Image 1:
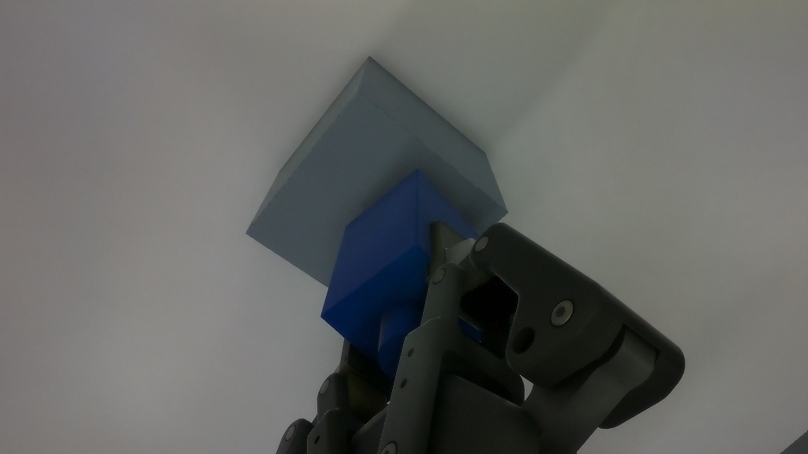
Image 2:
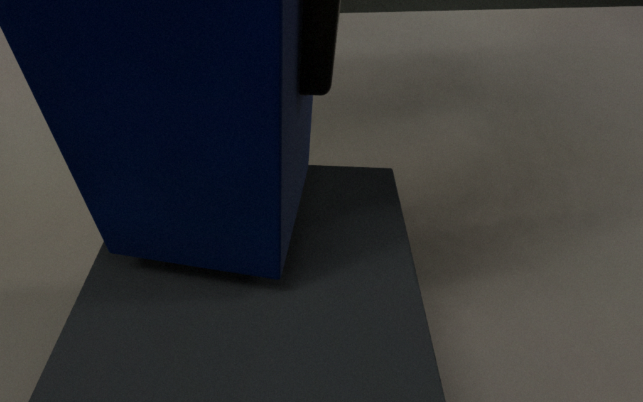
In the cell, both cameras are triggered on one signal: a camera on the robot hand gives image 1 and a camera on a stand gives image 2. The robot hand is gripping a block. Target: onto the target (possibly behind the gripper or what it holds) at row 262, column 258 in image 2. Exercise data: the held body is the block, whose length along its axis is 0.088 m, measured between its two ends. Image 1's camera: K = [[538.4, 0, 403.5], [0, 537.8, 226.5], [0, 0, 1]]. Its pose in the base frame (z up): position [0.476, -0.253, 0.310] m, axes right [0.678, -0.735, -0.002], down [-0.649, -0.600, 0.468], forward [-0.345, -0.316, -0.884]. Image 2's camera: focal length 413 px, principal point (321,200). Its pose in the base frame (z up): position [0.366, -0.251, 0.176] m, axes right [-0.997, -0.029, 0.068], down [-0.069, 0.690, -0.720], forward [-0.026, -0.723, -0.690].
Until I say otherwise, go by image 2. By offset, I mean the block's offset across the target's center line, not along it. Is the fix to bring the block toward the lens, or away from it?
Toward the lens, 15.3 mm.

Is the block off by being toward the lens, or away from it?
Away from the lens, 15.3 mm.

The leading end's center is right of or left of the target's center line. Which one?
left

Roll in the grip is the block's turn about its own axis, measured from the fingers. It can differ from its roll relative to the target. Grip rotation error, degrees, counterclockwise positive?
-9°

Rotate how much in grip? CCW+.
+9°

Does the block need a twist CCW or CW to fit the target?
It needs a 9° twist CCW.

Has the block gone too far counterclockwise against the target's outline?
No

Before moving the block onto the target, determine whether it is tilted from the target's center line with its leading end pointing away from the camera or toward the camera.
away

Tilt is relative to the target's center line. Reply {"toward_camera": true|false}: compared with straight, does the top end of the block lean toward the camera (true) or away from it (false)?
{"toward_camera": true}

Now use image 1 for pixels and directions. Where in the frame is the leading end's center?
(412,231)

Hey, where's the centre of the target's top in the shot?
(375,223)

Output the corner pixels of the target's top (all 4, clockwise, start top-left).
(357,89), (509,212), (389,328), (244,233)

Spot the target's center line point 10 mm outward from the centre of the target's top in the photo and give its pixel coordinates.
(374,233)

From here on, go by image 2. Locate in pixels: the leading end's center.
(220,204)

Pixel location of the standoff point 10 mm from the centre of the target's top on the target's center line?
(257,238)

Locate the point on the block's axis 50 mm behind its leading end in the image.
(195,34)

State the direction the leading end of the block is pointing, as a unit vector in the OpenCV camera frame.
[-0.07, 0.70, 0.71]

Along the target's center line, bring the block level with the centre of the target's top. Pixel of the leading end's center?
(223,226)

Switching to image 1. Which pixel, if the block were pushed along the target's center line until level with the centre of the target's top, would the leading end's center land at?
(412,222)

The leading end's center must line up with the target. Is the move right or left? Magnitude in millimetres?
left, 17.7 mm

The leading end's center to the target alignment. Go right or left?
left

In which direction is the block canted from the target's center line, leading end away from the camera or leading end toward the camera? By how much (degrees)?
away, 1°

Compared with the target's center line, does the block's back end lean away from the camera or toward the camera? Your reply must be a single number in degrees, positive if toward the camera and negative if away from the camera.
1
